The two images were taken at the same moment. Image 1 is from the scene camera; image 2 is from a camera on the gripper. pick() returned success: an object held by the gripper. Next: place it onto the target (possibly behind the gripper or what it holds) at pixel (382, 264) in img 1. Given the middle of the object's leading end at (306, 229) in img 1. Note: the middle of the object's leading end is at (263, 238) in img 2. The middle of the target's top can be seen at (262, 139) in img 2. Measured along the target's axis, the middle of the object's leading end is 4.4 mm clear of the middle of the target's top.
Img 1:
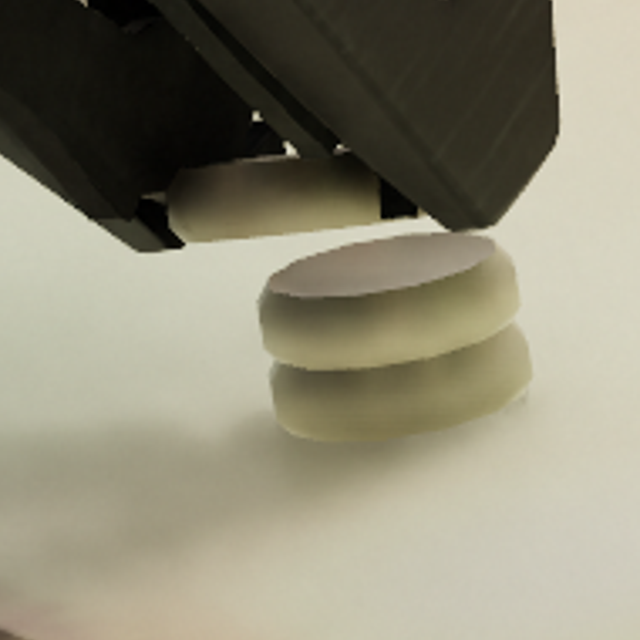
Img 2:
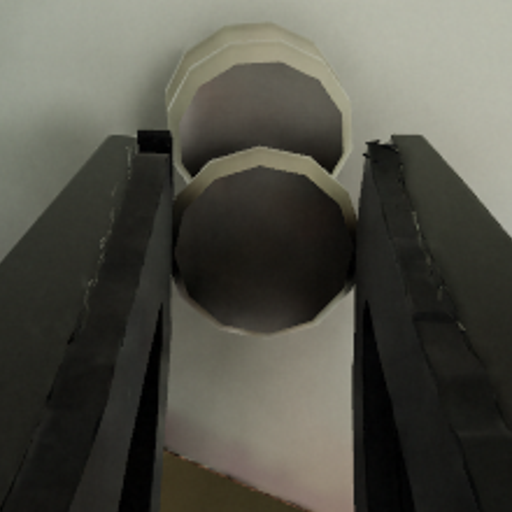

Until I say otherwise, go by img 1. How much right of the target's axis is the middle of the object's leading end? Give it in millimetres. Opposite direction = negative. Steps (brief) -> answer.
Leading end at (306, 229), target at (382, 264)
Gap along the axis ≈ 4.4 mm
Pushed straight on, it lands at (318, 299)
Its miss has a component of 68.5 px left
Scale that way ≈ 16.53 px/mm
Offset = 68.5 / 16.53 = 4.1 mm
Answer: -4.1
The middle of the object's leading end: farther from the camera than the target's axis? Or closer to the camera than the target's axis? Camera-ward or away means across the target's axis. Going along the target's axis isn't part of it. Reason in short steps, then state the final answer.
Img 1: leading end at (306, 229), target at (382, 264)
Img 2: leading end at (263, 238), target at (262, 139)
Let g be the gap along the axis, d the offset away from img 1's camera, and s the offset to the right in img 1
s ≈ -4.1 mm
In img 1 it looks 2.9 mm out along the axis: 0.97 g + 0.23 d = 2.9
In img 2 it looks 8.4 mm out along the axis: 0.36 g - 0.85 d - 0.37 s = 8.4
Solving: g = 4.5 mm, d = -6.2 mm
Answer: closer
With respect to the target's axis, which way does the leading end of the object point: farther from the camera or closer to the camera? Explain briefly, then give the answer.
If it were straight, the object would be seen about 77° from end-on
It's seen about 88° from end-on
Its rear end leans 88 - 77 = 11° farther from the camera, so its leading end points closer to the camera
Answer: closer
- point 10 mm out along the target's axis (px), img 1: (355, 106)
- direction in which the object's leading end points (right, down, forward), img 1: [0.11, 0.99, 0.04]
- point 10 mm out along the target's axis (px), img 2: (270, 184)
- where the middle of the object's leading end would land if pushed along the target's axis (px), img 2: (260, 216)
